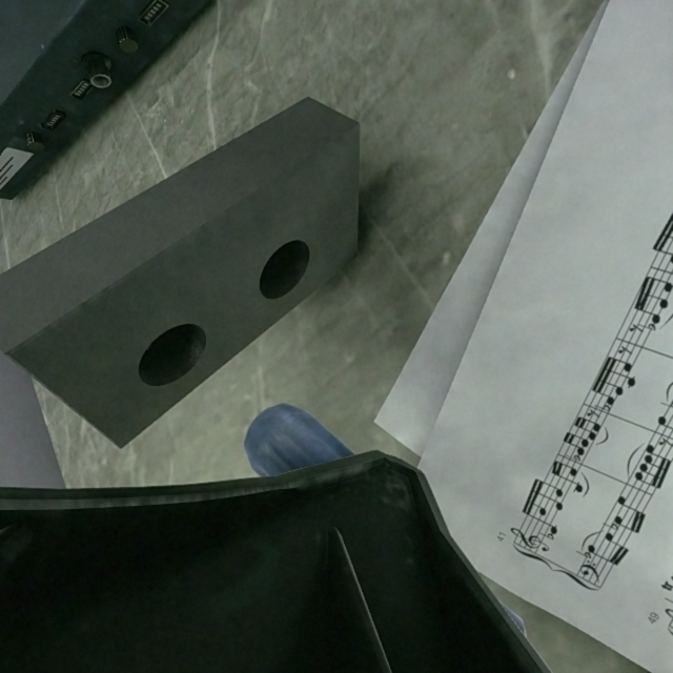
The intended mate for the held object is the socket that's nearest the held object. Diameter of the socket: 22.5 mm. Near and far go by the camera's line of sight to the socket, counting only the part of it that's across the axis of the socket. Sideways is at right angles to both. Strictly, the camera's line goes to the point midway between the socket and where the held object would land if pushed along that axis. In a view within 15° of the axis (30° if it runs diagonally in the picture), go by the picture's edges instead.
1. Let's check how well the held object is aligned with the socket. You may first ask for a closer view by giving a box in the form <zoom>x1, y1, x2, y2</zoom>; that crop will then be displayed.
<zoom>60, 210, 370, 520</zoom>
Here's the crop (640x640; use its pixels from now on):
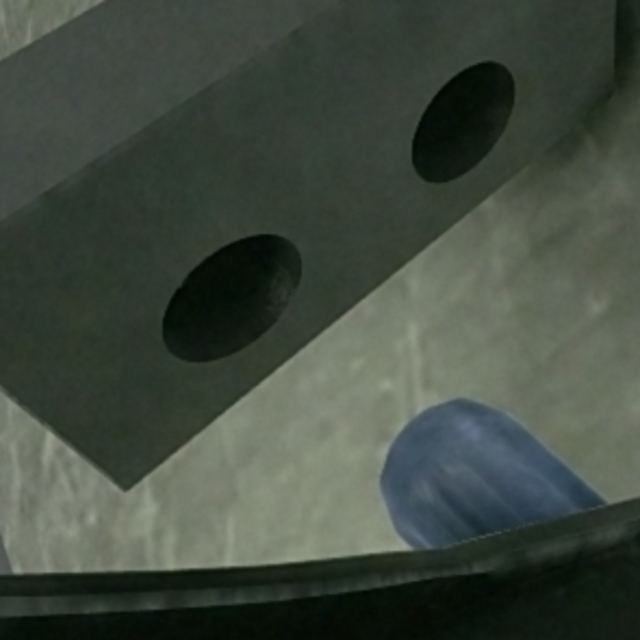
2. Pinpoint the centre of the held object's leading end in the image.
(416, 436)
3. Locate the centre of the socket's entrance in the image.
(235, 299)
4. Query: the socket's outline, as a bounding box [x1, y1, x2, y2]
[162, 234, 302, 362]
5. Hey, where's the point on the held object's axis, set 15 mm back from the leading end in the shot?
(495, 512)
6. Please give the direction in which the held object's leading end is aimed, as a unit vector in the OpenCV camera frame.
[-0.73, -0.57, 0.38]
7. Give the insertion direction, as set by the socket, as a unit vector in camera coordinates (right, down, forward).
[-0.73, -0.57, 0.39]
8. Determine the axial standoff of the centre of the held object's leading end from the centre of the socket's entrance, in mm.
34 mm
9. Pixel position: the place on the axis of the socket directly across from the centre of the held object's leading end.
(390, 453)
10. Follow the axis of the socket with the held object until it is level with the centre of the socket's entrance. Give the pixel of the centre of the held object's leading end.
(263, 287)
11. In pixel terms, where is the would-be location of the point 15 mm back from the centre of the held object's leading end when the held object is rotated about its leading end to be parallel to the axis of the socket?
(495, 512)
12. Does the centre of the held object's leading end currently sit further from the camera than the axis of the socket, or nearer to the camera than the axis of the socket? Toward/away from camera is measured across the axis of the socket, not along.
further
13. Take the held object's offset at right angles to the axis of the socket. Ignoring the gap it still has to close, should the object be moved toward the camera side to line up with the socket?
Yes
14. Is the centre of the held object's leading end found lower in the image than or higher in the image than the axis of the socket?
higher
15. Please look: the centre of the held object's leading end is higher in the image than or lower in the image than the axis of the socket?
higher
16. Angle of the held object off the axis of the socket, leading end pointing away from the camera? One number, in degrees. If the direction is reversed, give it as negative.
-1
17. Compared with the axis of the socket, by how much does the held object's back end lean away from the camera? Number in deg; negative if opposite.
1
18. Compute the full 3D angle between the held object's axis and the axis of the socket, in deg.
1 degree
